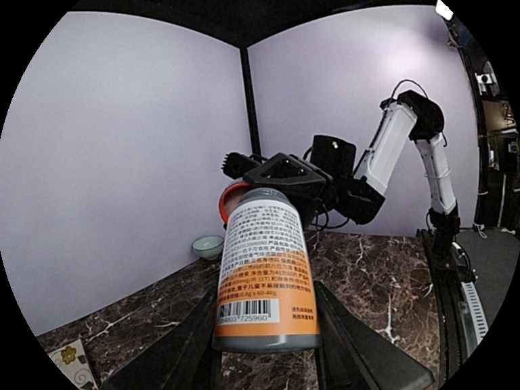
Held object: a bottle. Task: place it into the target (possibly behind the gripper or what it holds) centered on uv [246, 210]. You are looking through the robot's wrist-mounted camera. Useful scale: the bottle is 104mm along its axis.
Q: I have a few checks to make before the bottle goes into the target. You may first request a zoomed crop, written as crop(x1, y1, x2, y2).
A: crop(110, 130, 370, 390)
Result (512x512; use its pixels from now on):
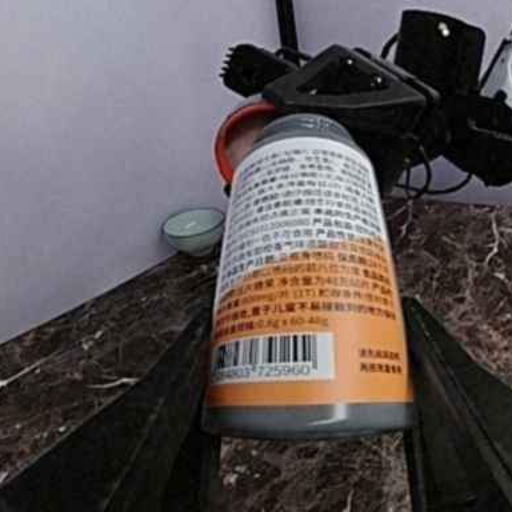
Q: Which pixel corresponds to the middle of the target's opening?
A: [270, 158]
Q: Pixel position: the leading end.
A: [303, 154]
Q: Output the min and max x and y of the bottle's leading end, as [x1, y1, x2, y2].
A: [252, 112, 354, 189]
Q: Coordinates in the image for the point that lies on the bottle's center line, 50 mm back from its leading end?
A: [306, 261]
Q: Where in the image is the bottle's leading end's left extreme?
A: [251, 152]
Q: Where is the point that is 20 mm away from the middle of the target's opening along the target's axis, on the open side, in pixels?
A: [266, 182]
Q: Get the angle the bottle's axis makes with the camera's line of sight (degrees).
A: 42°
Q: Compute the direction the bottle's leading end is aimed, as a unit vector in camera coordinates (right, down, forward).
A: [0.00, -0.62, 0.79]
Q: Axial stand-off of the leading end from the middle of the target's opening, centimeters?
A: 1.15 cm
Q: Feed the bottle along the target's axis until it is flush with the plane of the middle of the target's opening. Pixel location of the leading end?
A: [303, 142]
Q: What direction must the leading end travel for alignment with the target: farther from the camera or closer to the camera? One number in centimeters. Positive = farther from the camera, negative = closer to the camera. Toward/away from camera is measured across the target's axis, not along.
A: +0.90
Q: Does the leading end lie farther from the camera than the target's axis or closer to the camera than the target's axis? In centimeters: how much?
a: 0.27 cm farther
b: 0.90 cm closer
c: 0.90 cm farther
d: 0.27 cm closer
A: b
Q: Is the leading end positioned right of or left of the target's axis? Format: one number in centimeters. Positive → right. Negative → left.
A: +1.40
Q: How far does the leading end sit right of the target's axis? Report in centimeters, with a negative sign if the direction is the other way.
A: +1.40
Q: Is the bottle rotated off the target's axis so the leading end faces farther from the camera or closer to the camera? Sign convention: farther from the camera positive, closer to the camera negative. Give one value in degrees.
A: -15
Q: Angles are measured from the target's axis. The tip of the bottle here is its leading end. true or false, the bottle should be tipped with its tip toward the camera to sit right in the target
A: false
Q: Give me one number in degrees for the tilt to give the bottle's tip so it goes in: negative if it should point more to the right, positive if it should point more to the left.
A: -2°
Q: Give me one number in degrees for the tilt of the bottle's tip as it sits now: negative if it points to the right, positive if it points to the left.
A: +2°
